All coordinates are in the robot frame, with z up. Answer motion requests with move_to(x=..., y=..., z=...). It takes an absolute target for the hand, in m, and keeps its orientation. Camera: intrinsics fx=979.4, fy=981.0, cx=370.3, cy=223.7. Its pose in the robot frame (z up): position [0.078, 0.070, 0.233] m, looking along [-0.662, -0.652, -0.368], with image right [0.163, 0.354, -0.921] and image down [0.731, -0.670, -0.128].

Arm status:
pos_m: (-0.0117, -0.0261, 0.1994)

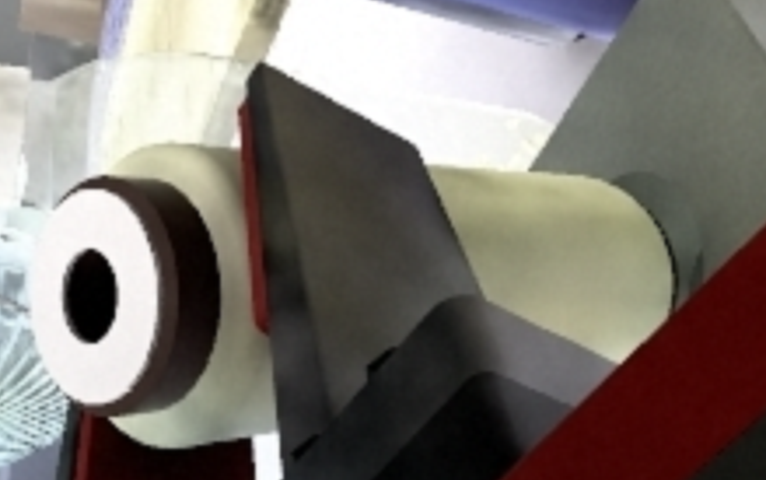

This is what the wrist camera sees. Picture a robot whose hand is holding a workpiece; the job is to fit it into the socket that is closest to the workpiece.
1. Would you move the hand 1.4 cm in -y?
move_to(x=-0.0117, y=-0.0401, z=0.1994)

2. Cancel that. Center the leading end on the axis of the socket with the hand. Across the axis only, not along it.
move_to(x=-0.0123, y=-0.0261, z=0.1994)
